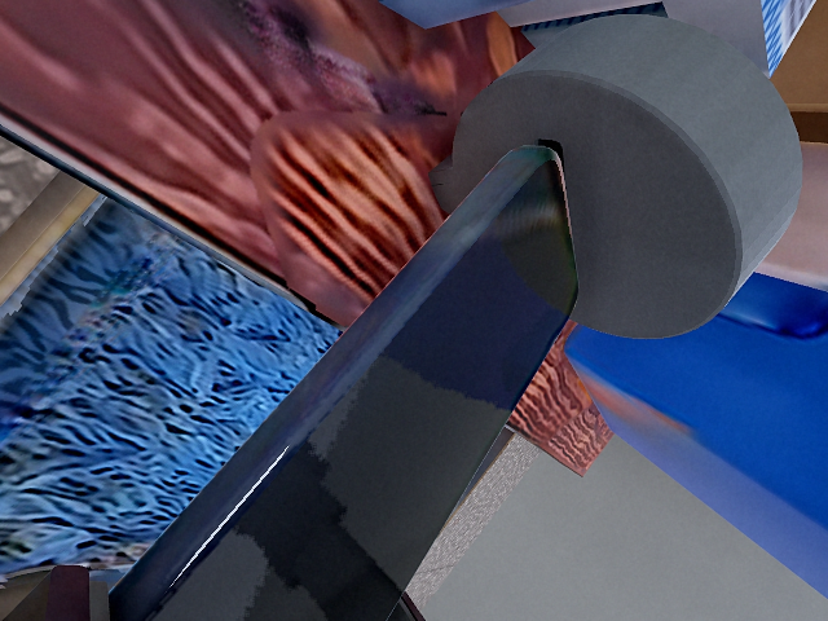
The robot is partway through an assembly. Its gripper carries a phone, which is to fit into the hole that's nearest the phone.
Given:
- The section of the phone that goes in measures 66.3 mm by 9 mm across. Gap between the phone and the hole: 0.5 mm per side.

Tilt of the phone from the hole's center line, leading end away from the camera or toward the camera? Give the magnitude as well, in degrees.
1 deg away
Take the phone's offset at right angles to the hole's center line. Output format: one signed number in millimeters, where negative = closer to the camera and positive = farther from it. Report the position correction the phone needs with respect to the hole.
21
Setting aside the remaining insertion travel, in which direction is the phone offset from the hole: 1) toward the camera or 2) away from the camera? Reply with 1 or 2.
1
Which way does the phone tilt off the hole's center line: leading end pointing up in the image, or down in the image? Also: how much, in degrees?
10 deg up
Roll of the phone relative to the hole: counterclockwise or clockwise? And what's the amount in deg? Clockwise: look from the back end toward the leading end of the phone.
1 deg clockwise
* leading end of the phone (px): (559, 229)
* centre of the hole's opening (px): (557, 231)
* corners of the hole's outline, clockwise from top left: (532, 138), (561, 141), (575, 298), (554, 289)
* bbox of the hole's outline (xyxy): [532, 138, 575, 298]
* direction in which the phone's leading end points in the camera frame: [0.59, -0.77, 0.24]
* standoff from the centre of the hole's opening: 14 mm
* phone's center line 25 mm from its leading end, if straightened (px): (501, 285)
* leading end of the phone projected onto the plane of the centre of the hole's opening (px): (590, 200)
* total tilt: 10 deg
